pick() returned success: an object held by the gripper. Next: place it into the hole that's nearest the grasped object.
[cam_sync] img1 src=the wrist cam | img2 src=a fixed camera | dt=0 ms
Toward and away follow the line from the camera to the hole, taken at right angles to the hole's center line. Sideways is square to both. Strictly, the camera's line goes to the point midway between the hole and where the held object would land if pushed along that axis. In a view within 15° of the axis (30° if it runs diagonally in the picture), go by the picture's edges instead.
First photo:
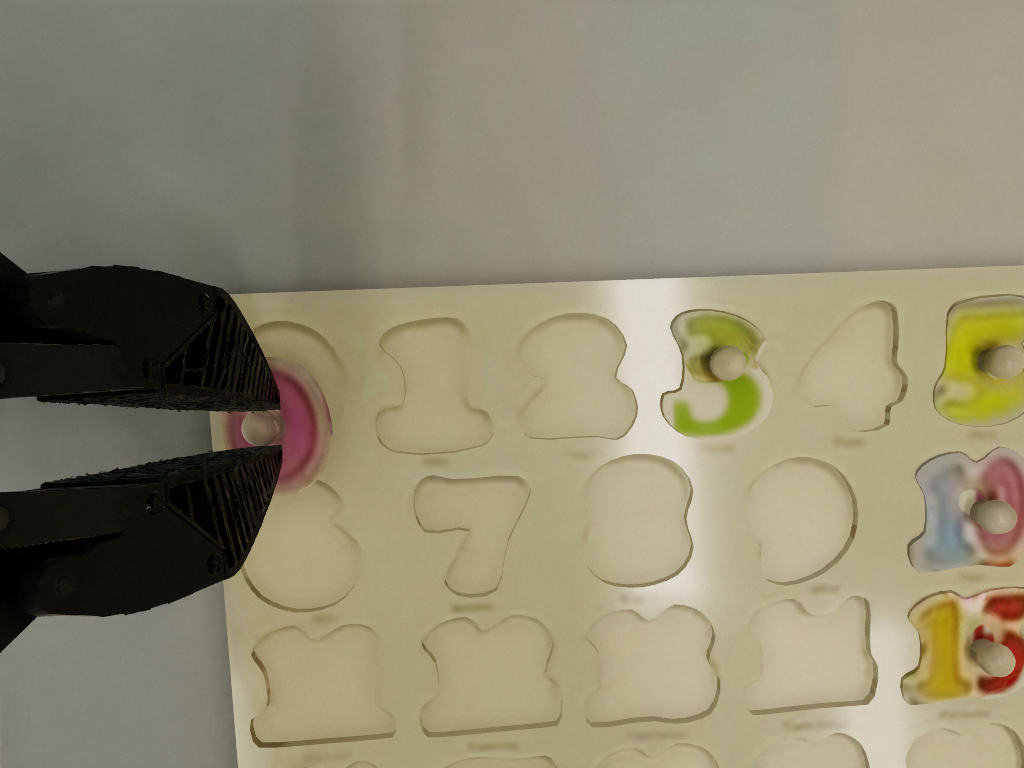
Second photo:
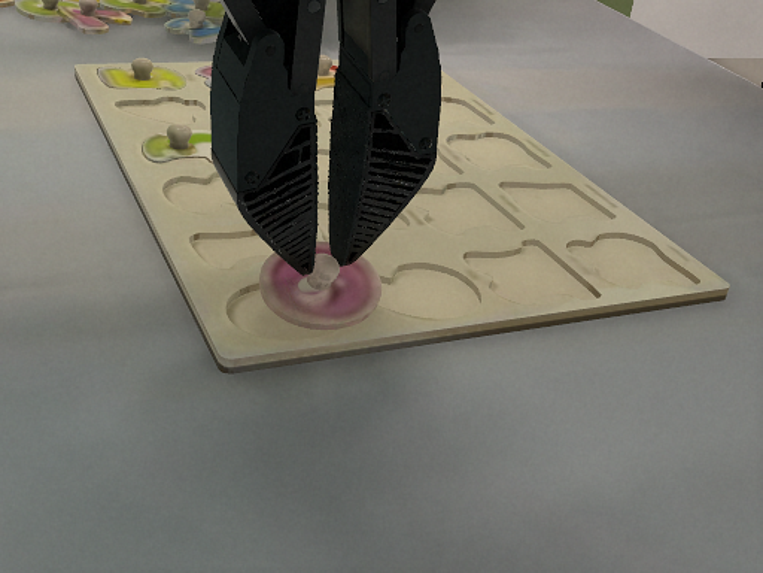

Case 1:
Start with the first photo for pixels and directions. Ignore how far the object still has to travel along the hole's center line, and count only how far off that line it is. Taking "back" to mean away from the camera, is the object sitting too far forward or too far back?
too far back
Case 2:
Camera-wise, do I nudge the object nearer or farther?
nearer
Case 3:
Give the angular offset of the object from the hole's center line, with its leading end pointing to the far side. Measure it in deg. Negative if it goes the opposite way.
-18
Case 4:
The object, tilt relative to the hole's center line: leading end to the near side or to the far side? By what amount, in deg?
18° to the near side
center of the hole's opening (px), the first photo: [285, 389]
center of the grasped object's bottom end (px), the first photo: [277, 425]
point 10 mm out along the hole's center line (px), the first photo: [275, 392]
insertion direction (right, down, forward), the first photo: [-0.04, -0.08, 1.00]
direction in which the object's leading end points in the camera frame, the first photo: [0.28, -0.10, 0.95]
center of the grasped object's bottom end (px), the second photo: [320, 288]
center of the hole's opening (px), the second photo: [289, 308]
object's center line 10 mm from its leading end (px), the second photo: [327, 269]
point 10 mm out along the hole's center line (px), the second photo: [291, 284]
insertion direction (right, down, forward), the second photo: [-0.12, 0.86, 0.50]
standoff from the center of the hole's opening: 7.7 mm
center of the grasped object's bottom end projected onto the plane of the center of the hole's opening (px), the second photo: [319, 306]
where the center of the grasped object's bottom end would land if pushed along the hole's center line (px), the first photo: [284, 422]
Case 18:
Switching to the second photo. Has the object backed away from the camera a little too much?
Yes
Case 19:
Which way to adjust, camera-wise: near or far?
Near.
